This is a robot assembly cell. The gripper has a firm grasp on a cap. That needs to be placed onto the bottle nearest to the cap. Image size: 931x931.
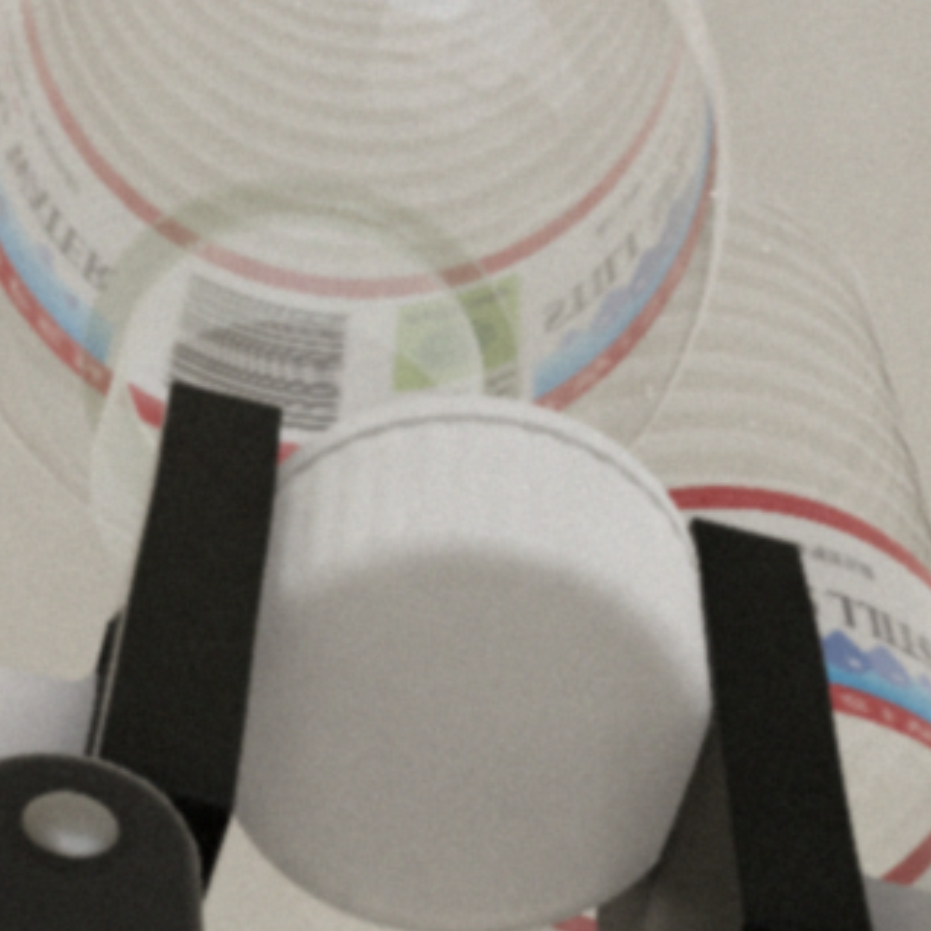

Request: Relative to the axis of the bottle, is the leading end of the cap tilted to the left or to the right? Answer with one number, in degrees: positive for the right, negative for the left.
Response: 0
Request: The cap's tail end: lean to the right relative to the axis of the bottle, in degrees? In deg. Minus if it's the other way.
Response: 0
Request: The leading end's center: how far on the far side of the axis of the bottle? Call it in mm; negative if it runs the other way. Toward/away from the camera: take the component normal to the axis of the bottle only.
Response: 0.9
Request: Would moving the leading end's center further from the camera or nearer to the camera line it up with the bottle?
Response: Nearer
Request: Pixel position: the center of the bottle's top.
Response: (300, 388)
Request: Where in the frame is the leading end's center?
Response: (463, 602)
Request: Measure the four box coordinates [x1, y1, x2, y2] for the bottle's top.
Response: [80, 184, 522, 574]
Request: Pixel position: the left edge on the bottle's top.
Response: (77, 369)
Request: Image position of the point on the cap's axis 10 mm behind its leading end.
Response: (461, 701)
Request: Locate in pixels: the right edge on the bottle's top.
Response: (521, 407)
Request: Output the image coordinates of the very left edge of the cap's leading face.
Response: (225, 582)
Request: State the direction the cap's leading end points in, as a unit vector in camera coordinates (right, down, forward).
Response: [0.00, -0.51, 0.86]
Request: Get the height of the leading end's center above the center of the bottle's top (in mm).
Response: 23.1 mm
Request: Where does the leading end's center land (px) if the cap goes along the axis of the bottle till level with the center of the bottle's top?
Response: (467, 414)
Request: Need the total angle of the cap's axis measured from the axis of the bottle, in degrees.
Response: 0°
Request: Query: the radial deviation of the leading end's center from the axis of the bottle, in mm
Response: 11.4 mm
